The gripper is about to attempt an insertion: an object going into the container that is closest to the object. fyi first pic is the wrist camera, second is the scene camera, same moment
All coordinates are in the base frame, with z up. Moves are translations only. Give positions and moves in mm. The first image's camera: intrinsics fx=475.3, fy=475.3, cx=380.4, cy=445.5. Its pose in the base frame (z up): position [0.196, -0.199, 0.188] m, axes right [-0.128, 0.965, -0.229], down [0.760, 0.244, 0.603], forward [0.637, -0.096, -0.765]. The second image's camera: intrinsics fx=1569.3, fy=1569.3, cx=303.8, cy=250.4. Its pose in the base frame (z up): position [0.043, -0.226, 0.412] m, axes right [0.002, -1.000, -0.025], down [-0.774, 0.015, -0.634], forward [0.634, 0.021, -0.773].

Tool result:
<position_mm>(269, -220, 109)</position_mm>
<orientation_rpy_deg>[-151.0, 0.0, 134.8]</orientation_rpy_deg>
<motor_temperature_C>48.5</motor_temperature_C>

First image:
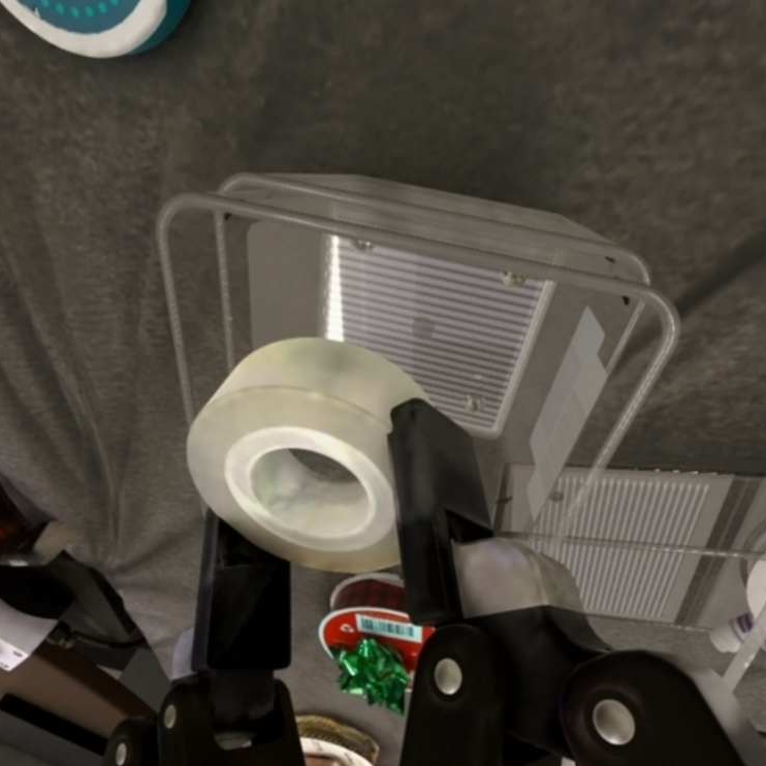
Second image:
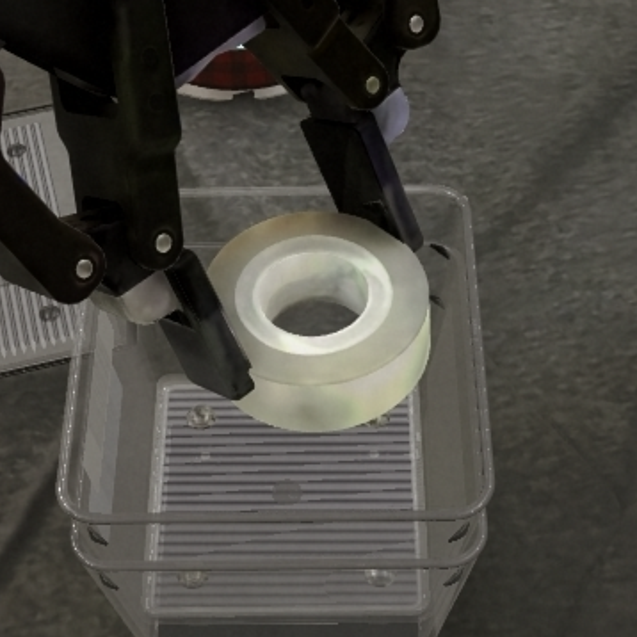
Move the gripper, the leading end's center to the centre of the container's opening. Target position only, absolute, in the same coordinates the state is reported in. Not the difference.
(272, -210, 107)

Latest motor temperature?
48.5 C
